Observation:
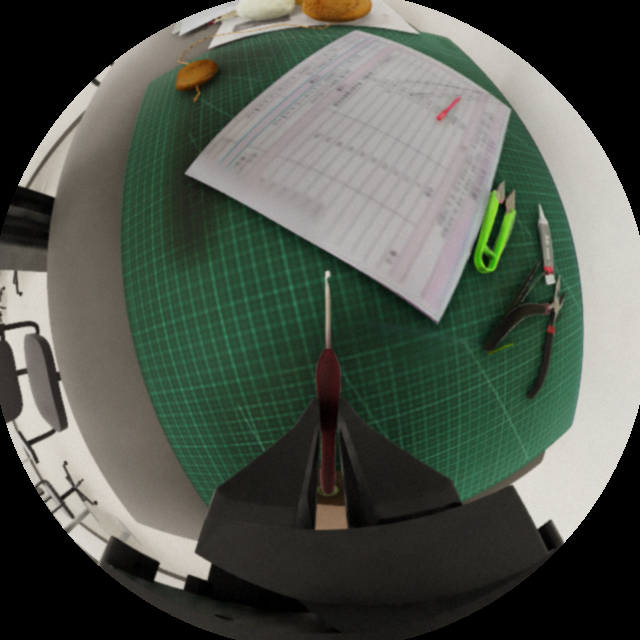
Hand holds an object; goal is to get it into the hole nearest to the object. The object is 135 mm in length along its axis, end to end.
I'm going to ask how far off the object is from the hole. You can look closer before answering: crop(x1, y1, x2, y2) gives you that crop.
crop(270, 430, 370, 530)
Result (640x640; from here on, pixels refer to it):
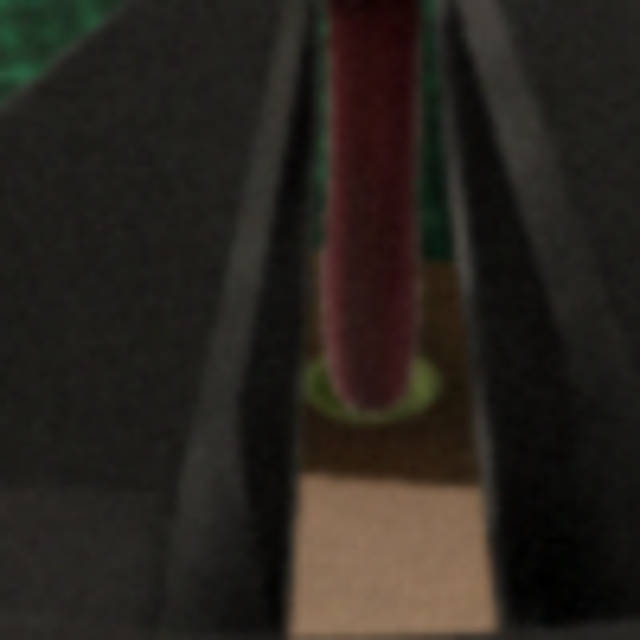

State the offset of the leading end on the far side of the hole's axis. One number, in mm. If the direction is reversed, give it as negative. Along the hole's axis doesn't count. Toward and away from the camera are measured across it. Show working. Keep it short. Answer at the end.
Leading end at x=371, y=401, hole at x=371, y=383
Gap along the axis ≈ 2.9 mm
Pushed straight in, it lands at x=371, y=418
Its miss has a component of 35.1 px nearer to the camera
Scale that way ≈ 6.47 px/mm
Offset = 35.1 / 6.47 = 5.4 mm
=> -5.4

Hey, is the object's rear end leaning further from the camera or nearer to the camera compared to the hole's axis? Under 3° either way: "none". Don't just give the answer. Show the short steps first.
Leading end at x=371, y=401
50 mm back along its center line: x=374, y=43
If it were straight, that would be at x=378, y=18
The difference has a component of 23.6 px nearer to the camera
At about 6.2 px/mm, that's 23.6 / 6.2 = 3.8 mm
Its rear end leans asin(3.8 / 50) = 4° that way, so its leading end points further from the camera
=> nearer
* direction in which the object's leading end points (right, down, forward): [0.01, 0.99, 0.15]
